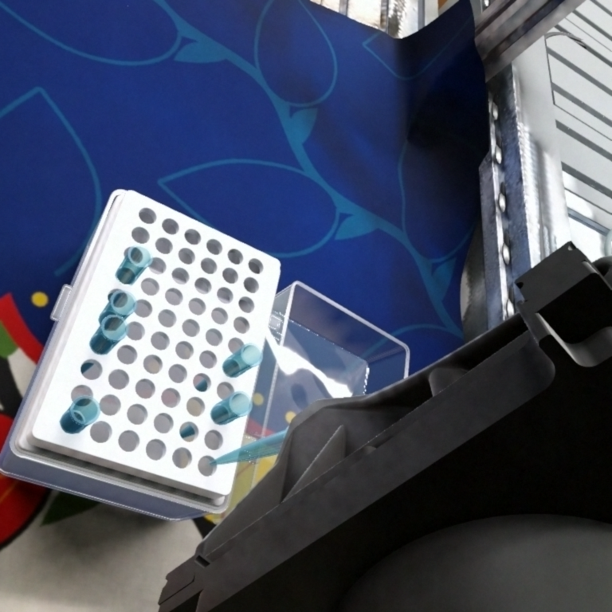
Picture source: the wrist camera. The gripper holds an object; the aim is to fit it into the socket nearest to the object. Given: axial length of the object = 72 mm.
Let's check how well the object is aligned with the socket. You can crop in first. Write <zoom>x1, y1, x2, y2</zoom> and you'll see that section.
<zoom>170, 410, 270, 510</zoom>
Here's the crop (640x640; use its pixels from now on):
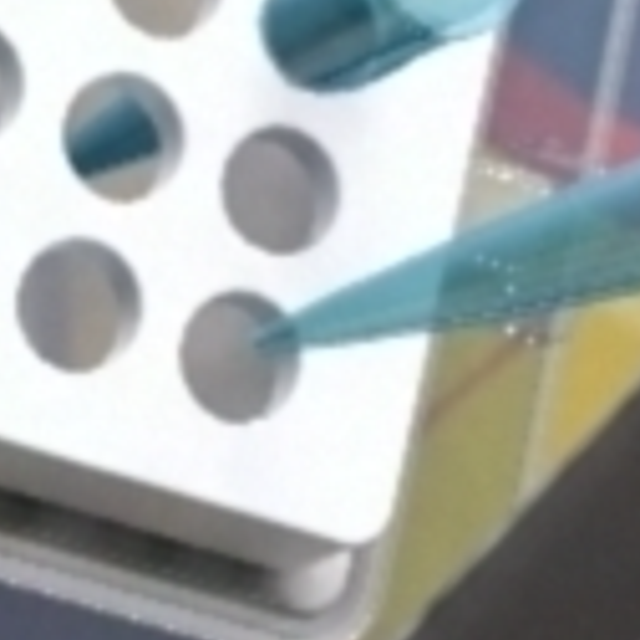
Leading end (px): (260, 342)
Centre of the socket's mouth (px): (241, 358)
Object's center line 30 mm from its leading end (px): (545, 256)
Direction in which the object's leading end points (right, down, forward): [-0.62, 0.33, 0.71]
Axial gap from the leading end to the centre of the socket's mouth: 2.9 mm
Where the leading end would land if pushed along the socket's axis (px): (241, 351)
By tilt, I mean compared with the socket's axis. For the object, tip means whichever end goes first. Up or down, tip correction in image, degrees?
Down 4°
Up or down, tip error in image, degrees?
Up 4°
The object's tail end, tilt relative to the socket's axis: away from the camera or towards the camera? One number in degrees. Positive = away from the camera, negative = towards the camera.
7
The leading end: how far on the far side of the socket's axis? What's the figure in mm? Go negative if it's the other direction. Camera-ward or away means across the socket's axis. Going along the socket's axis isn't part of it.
0.2
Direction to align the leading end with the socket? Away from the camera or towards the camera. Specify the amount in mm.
Towards, 0.2 mm
